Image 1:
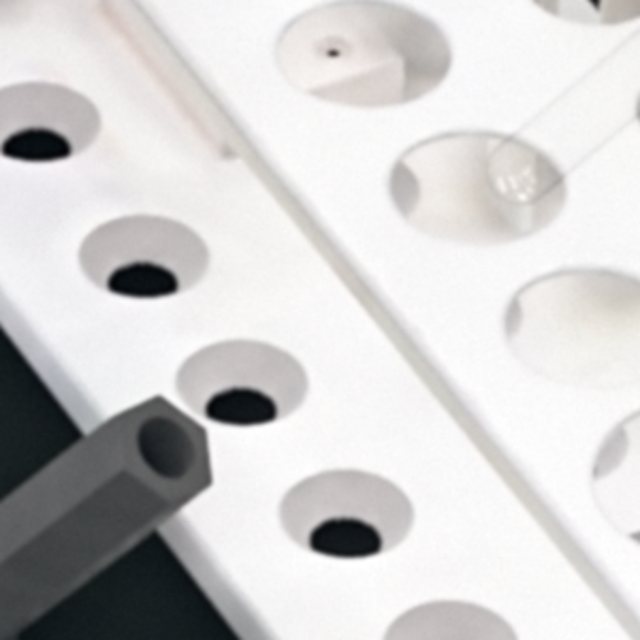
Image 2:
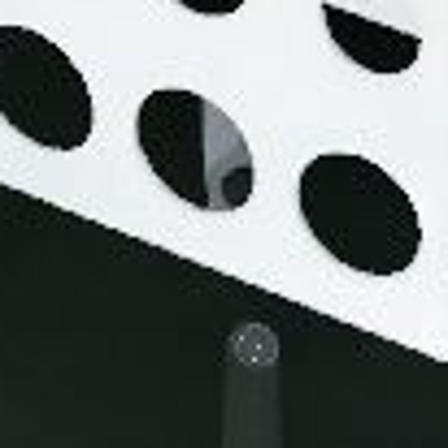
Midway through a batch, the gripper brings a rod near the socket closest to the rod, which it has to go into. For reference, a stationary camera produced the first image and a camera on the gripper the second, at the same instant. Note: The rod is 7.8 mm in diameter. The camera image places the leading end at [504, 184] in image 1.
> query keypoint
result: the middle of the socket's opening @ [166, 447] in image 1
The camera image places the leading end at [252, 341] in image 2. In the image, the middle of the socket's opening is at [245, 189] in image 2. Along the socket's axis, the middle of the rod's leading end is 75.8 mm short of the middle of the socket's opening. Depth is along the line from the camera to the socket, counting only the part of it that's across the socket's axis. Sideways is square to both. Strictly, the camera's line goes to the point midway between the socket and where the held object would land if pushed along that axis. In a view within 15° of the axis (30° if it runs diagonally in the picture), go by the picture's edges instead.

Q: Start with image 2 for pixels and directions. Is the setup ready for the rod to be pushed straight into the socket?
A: Yes. It's lined up and straight, so push it straight in.
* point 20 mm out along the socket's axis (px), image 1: [251, 382]
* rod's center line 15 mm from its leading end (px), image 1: [572, 127]
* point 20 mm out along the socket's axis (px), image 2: [247, 224]
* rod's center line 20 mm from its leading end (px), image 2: [252, 394]
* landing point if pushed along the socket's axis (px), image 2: [242, 188]
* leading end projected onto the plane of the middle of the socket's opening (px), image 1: [165, 444]
